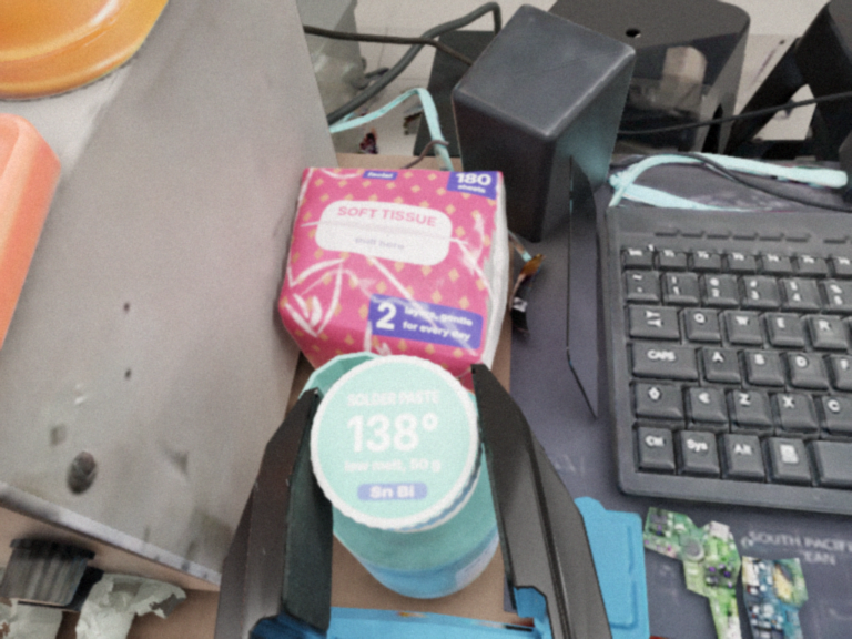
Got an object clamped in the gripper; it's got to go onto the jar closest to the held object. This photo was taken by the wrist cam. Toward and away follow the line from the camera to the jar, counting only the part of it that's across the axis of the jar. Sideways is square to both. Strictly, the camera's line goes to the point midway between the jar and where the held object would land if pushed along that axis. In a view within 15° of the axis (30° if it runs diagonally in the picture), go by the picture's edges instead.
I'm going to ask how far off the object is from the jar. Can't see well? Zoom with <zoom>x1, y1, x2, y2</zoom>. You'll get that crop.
<zoom>230, 179, 690, 639</zoom>
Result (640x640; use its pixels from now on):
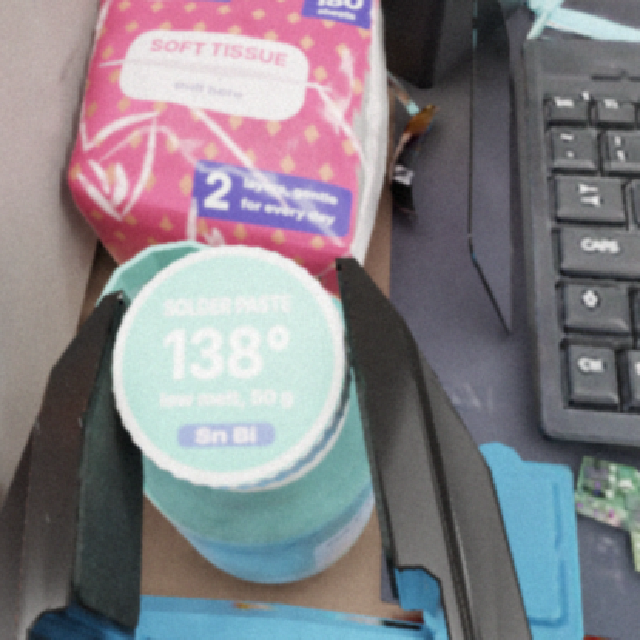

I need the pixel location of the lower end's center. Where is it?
[240, 370]

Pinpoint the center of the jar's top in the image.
[175, 313]

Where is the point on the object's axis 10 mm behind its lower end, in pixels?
[229, 361]

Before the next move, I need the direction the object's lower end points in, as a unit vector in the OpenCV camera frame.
[0.13, 0.35, 0.93]

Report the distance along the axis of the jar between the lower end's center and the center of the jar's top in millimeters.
11.9 mm

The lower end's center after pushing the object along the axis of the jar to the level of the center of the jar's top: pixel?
[246, 393]

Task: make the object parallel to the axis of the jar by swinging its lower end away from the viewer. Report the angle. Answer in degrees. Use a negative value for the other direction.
-9

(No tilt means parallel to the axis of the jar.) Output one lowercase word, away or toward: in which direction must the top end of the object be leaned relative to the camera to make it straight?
away

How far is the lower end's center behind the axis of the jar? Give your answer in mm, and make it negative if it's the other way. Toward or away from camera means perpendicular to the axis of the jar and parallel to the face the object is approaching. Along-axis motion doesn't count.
-20.3

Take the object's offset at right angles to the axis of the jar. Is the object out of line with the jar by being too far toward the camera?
Yes

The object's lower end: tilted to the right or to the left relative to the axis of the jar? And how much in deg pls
8° right
